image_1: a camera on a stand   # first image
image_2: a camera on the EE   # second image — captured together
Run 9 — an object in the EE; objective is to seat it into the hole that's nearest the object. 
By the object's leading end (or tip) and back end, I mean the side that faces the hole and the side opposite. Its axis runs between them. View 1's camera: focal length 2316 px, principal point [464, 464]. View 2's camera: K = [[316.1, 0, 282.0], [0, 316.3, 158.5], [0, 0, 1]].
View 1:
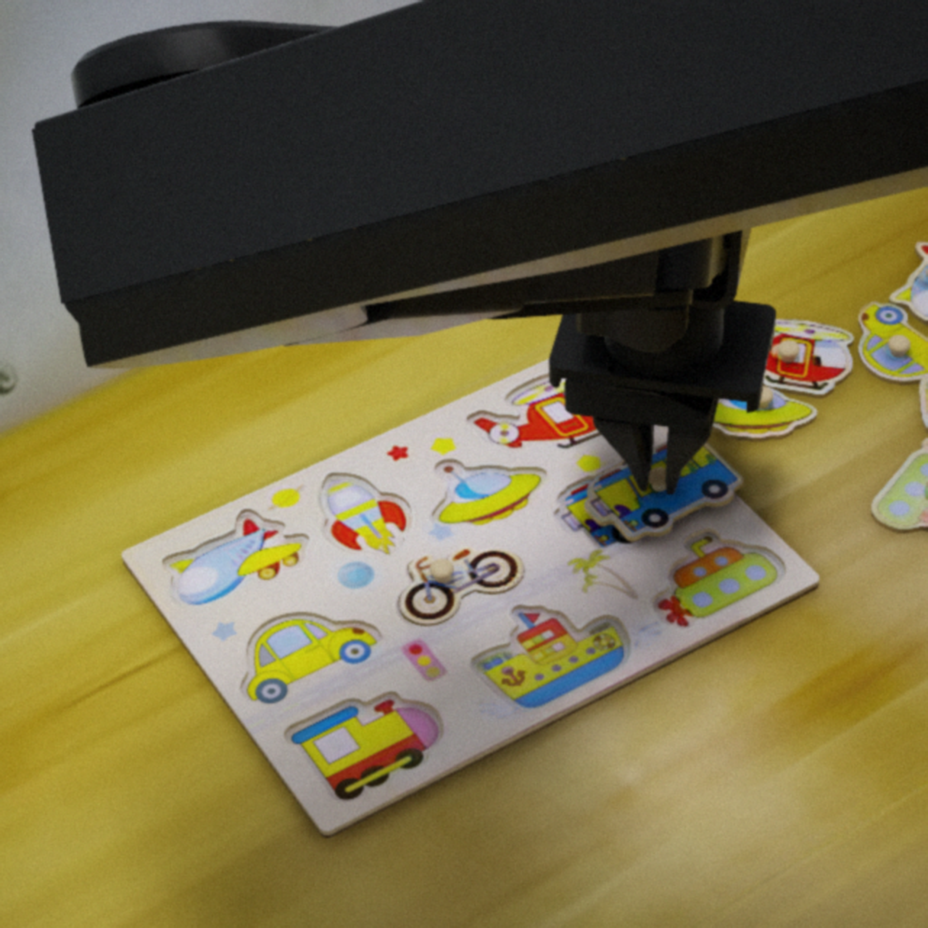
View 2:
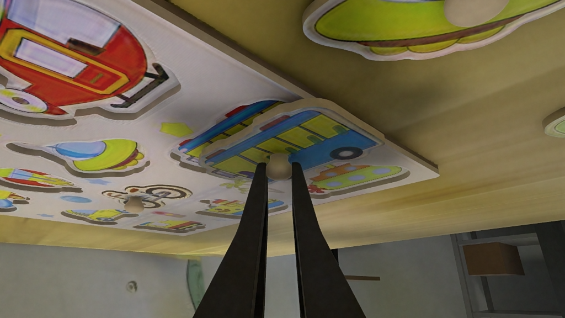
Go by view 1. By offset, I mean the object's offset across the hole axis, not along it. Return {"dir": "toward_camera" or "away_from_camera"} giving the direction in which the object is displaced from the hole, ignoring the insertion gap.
{"dir": "away_from_camera"}
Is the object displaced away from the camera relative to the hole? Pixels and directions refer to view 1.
Yes
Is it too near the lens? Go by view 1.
No
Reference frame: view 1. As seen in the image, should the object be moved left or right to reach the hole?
Left
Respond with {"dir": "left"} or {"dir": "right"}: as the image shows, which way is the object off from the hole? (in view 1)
{"dir": "right"}
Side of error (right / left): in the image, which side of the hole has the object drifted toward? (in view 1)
Right
